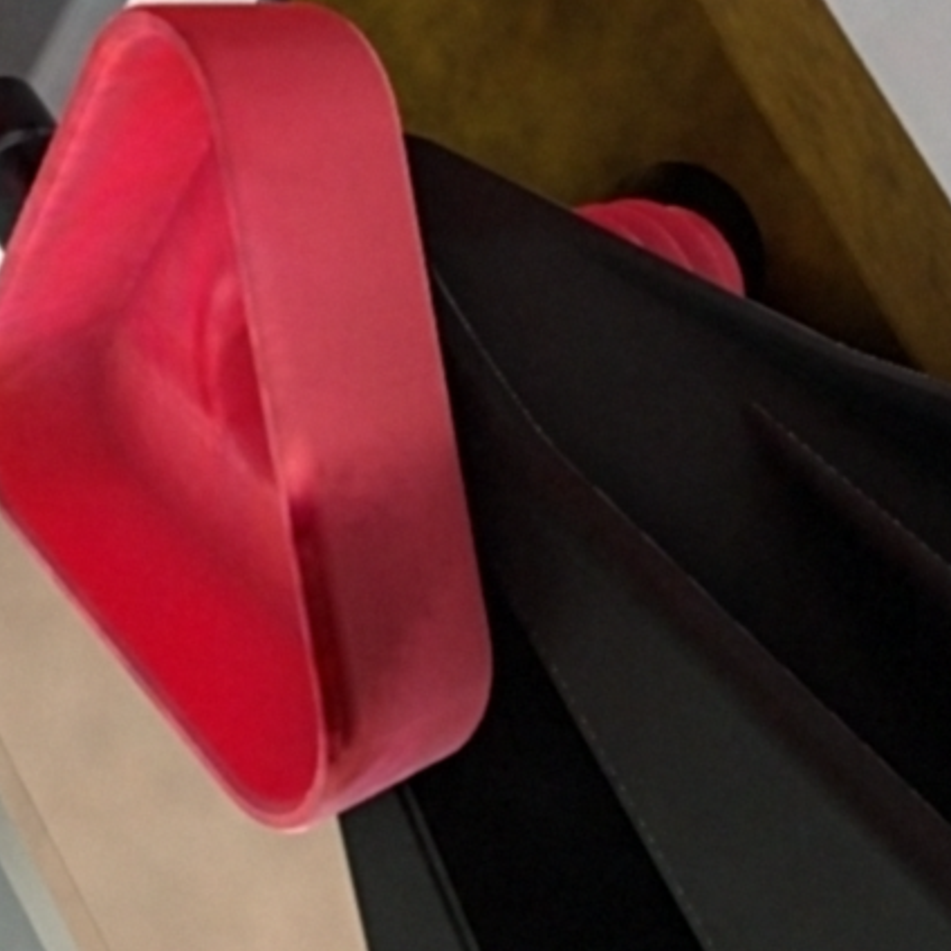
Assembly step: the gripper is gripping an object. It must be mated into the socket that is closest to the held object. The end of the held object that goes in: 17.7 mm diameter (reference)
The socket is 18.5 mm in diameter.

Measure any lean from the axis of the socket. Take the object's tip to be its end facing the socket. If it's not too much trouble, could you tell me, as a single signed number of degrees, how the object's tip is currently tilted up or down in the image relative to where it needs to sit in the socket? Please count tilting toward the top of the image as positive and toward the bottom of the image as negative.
-4°
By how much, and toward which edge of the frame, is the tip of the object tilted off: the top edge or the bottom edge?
4° toward the bottom edge
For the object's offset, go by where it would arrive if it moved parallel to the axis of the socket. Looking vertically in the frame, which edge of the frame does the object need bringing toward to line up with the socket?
The top edge
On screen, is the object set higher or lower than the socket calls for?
lower
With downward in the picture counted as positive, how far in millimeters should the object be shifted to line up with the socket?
-2.9 mm
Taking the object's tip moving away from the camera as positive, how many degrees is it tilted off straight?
-10°
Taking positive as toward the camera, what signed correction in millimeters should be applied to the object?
-1.7 mm
